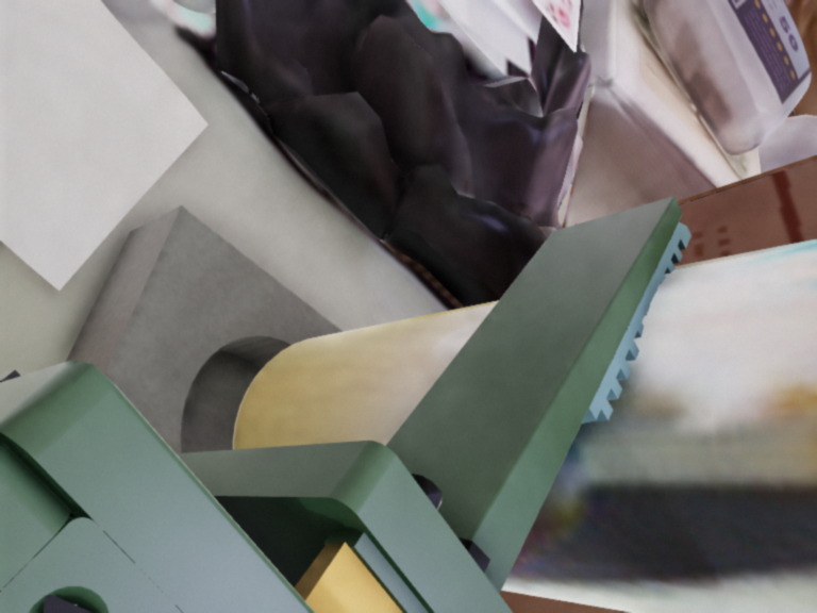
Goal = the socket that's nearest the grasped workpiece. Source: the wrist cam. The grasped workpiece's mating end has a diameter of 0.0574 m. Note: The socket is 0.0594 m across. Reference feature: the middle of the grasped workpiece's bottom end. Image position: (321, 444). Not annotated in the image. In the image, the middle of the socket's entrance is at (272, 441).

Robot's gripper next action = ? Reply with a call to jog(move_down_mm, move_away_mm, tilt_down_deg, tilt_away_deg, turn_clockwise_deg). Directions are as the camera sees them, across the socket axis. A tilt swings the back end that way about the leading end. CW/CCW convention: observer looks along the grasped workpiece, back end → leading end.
jog(-3.1, -4.6, -6, 9, 0)
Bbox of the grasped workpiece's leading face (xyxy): [229, 342, 397, 551]
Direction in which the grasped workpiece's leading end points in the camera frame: [-0.69, 0.13, 0.72]
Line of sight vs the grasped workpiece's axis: 36.7°
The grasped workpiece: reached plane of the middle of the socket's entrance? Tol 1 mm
No
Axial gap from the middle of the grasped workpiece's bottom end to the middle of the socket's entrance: 13.6 mm
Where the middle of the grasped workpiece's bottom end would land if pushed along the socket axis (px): (286, 450)
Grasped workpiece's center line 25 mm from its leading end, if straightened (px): (393, 432)
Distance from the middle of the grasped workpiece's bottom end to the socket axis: 5.5 mm
